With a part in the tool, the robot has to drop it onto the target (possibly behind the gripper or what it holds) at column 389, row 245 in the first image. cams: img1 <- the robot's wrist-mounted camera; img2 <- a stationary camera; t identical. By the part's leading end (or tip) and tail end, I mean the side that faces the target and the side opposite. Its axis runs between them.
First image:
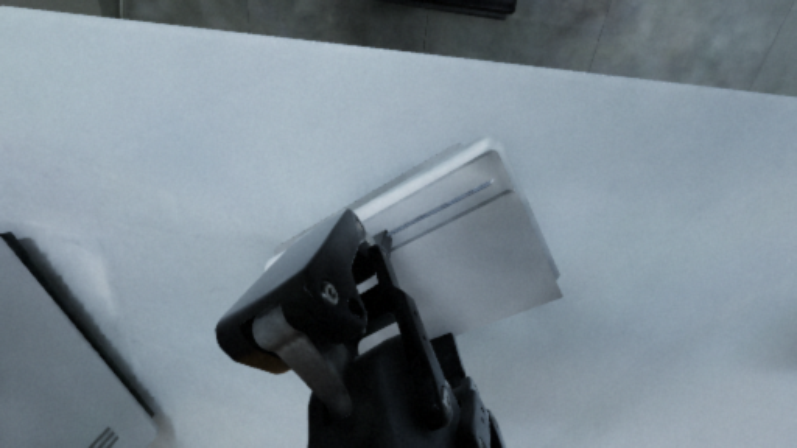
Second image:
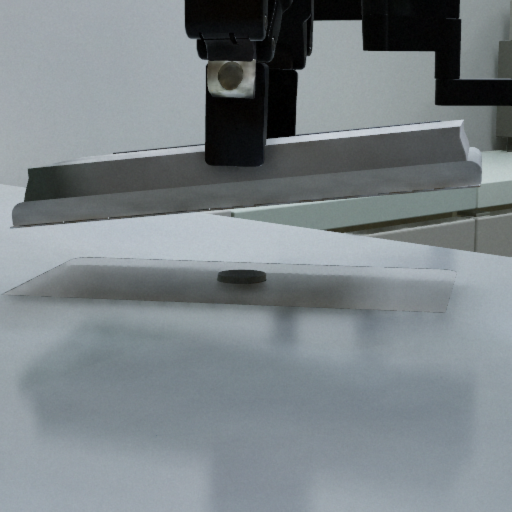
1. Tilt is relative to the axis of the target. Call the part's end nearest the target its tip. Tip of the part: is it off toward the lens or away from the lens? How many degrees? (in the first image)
Toward the lens, 3°

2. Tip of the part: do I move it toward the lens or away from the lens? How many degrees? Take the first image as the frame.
Away from the lens, 3°

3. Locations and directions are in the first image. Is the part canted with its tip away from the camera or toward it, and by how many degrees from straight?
Tip toward the camera, 3°

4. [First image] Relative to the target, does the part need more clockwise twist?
Yes.

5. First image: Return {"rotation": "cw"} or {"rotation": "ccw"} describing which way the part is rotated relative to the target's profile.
{"rotation": "ccw"}

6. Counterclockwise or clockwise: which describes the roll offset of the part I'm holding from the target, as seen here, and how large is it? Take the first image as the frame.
Counterclockwise, 2°.

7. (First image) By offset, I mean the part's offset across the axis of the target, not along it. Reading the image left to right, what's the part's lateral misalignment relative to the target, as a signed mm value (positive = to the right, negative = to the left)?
+9.9 mm

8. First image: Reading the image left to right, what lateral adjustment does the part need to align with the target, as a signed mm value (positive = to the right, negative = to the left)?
-9.9 mm

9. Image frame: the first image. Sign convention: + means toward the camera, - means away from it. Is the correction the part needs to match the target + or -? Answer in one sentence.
The correction is -.

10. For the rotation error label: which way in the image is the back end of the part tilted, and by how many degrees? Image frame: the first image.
Left, 6°
